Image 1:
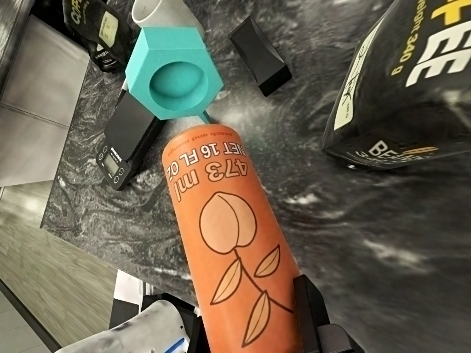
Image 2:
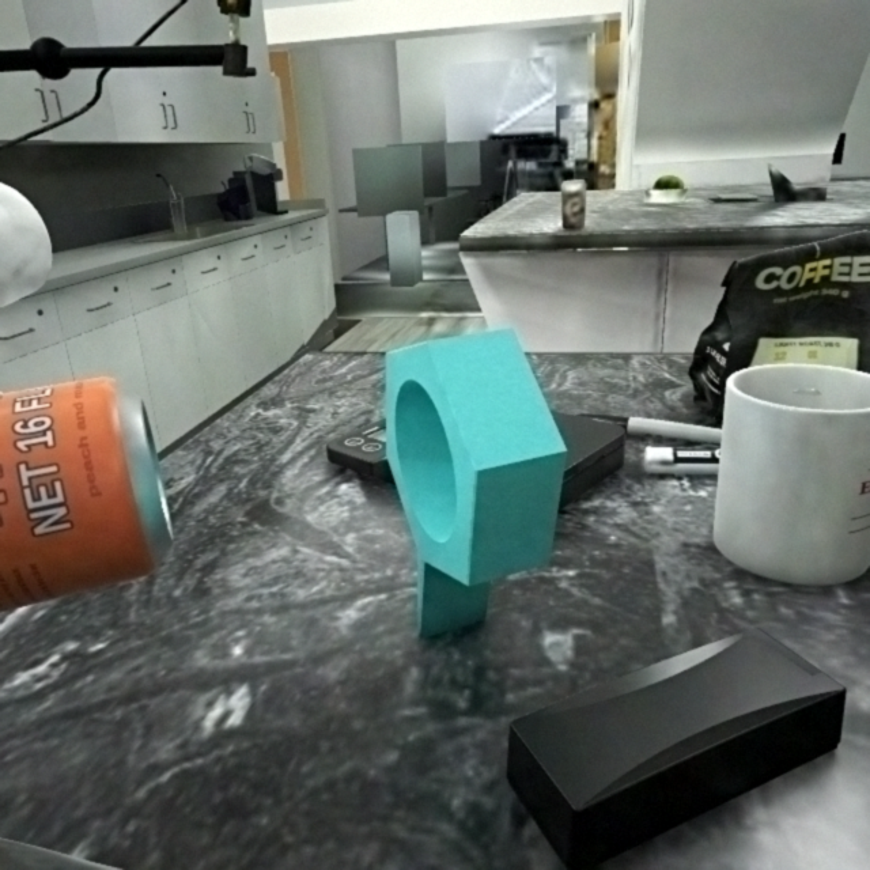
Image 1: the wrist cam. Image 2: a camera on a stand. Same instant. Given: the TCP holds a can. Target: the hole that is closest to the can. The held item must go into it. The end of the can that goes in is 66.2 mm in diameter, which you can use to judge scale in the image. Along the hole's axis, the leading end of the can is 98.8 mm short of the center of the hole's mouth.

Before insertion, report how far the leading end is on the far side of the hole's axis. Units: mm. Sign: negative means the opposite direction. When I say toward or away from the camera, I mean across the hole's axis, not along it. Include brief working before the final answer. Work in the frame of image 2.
Image 2: leading end at (157, 469), hole at (423, 461)
Image 1: leading end at (199, 143), hole at (180, 88)
Let g be the gap along the axis, d the offset away from image 2's camera, and s the offset downward in image 2
s ≈ -16.0 mm
In image 2 it looks 86.8 mm out along the axis: 0.95 g + 0.31 d + 0.01 s = 86.8
In image 1 it looks 0.7 mm across the axis (right is positive): -0.62 d + 0.79 s = 0.7
Solving: g = 98.6 mm, d = -21.5 mm
Answer: -21.5

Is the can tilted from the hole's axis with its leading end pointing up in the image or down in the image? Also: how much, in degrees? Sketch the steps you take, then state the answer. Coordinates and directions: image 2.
Leading end at (157, 469)
30 mm back along its center line: (59, 490)
If it were straight, that would be at (58, 488)
The difference has a component of 1.8 px down in the image
At about 3.14 px/mm, that's 1.8 / 3.14 = 0.6 mm
Its tail end leans asin(0.6 / 30) = 1° that way, so its leading end points up in the image
Answer: 1° up
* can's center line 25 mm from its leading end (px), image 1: (208, 168)
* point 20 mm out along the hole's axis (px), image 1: (184, 101)
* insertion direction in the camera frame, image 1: [-0.34, -0.85, 0.40]
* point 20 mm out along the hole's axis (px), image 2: (376, 471)
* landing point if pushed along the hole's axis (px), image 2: (432, 417)
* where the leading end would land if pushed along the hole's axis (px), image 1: (173, 68)
